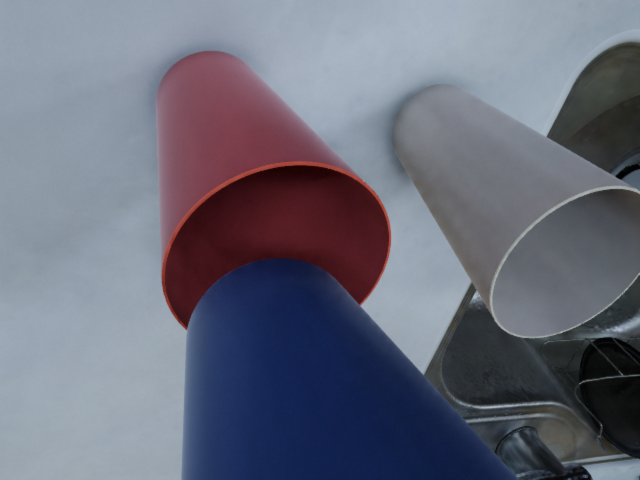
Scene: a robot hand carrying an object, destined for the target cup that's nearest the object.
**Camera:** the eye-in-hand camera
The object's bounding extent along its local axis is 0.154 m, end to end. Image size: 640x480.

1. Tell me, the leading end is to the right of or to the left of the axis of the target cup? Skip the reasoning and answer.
left
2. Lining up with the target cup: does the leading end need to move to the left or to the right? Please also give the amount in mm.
12.8 mm right
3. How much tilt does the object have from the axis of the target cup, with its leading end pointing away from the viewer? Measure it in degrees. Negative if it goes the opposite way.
12
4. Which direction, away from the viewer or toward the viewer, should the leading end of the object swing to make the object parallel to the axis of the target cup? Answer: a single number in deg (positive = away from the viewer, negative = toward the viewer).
-12
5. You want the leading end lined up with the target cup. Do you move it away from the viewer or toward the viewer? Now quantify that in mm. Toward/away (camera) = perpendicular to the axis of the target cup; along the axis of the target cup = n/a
5.0 mm toward
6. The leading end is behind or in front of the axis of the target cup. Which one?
behind
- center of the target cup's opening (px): (282, 265)
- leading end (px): (270, 330)
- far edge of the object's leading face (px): (295, 389)
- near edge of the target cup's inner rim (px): (247, 174)
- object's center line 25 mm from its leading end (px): (286, 371)
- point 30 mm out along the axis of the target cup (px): (304, 318)
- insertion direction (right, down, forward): [-0.31, -0.58, 0.75]
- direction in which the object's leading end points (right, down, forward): [-0.27, -0.41, 0.87]
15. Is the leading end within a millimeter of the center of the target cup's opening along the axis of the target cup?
no
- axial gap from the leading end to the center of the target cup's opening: 24.4 mm
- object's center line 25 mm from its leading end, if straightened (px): (290, 382)
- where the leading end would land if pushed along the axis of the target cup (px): (254, 287)
